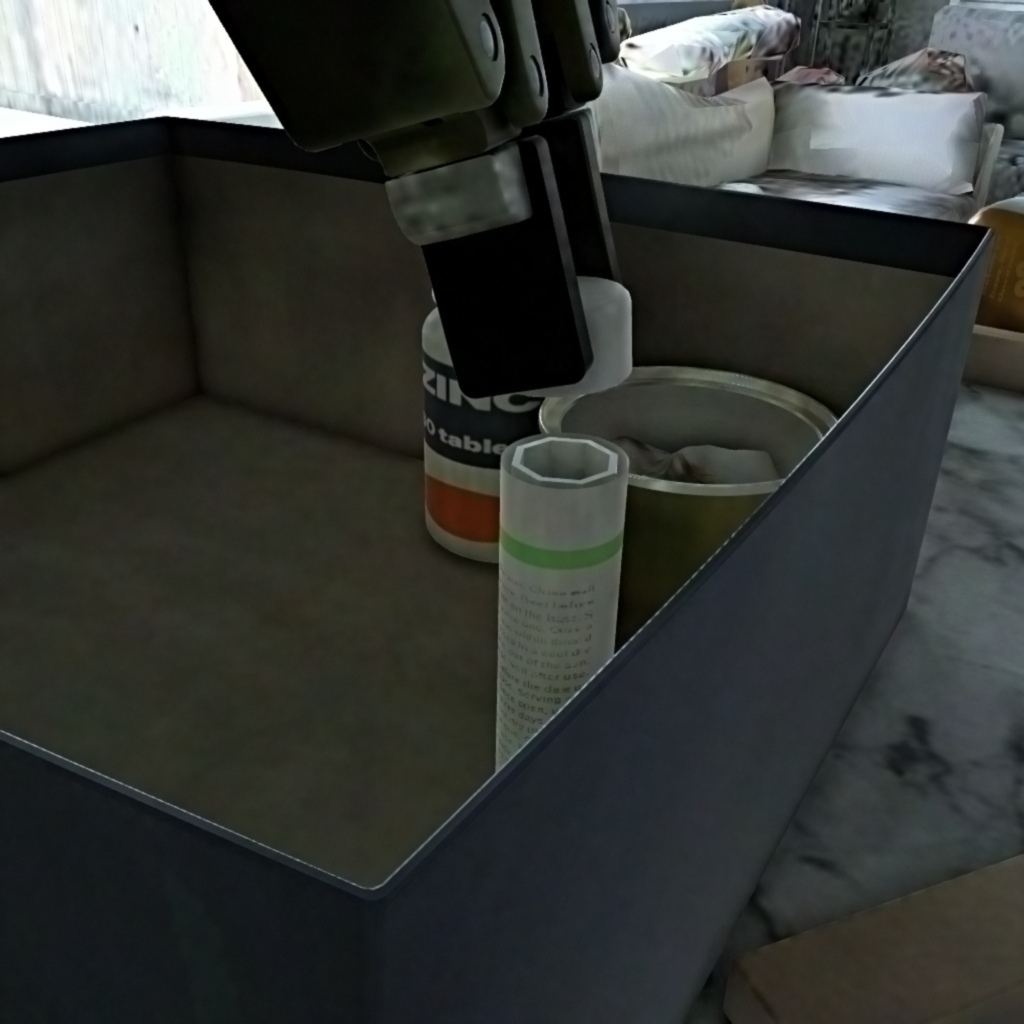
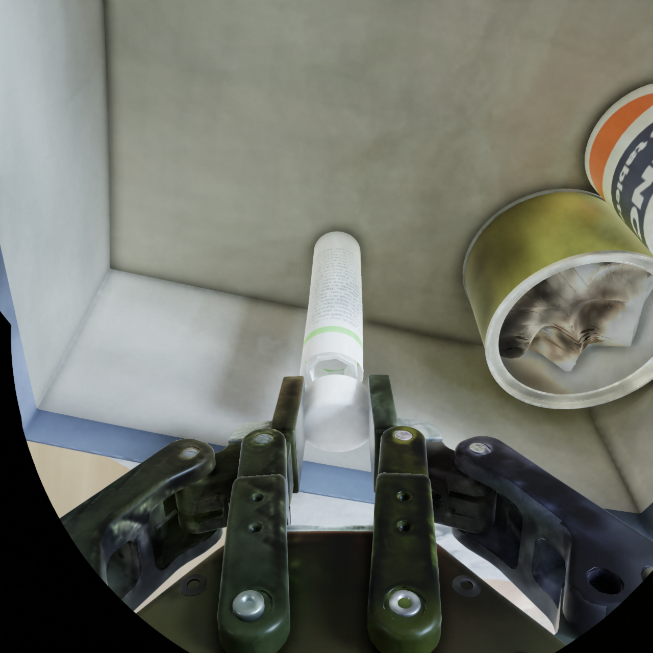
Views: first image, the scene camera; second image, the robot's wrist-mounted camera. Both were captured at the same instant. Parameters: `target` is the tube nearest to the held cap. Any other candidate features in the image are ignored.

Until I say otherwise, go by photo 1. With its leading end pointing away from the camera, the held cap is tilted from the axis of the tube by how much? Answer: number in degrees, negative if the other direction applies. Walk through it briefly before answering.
Leading end at [563, 371]
10 mm back along its center line: [560, 315]
If it were straight, that would be at [565, 315]
The difference has a component of 0.2 px further from the camera
At about 1.81 px/mm, that's 0.2 / 1.81 = 0.1 mm
Its back end leans asin(0.1 / 10) = 1° that way, so its leading end points nearer to the camera
=> -1
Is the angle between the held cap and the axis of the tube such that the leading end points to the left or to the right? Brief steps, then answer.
Leading end at [563, 371]
10 mm back along its center line: [560, 315]
If it were straight, that would be at [565, 315]
The difference has a component of 5.1 px to the left
At about 5.94 px/mm, that's 5.1 / 5.94 = 0.9 mm
Its back end leans asin(0.9 / 10) = 5° that way, so its leading end points to the right
=> Right
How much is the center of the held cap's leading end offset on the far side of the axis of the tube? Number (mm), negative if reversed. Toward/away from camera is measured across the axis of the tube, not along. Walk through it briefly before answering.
Photo 1: leading end at [563, 371], tube at [565, 459]
Photo 2: leading end at [337, 401], tube at [331, 375]
Let g be the gap along the axis, d the offset away from photo 1's camera, and s the offset to the right in photo 1
s ≈ -1.1 mm
In photo 1 it looks 15.0 mm out along the axis: 0.91 g + 0.42 d = 15.0
In photo 2 it looks 2.2 mm across the axis (right is positive): 0.96 d + 0.28 s = 2.2
Solving: g = 15.3 mm, d = 2.6 mm
=> 2.6
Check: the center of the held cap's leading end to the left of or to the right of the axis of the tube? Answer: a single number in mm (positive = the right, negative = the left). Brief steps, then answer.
Leading end at [563, 371], tube at [565, 459]
Gap along the axis ≈ 15.3 mm
Pushed straight on, it lands at [559, 452]
Its miss has a component of 6.1 px to the left
Scale that way ≈ 5.61 px/mm
Offset = 6.1 / 5.61 = 1.1 mm
=> -1.1
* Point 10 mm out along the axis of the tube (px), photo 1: [567, 406]
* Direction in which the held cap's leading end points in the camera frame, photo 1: [0.06, 0.89, 0.46]
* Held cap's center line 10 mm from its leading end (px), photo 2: [336, 420]
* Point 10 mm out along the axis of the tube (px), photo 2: [330, 394]
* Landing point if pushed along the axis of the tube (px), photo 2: [337, 372]
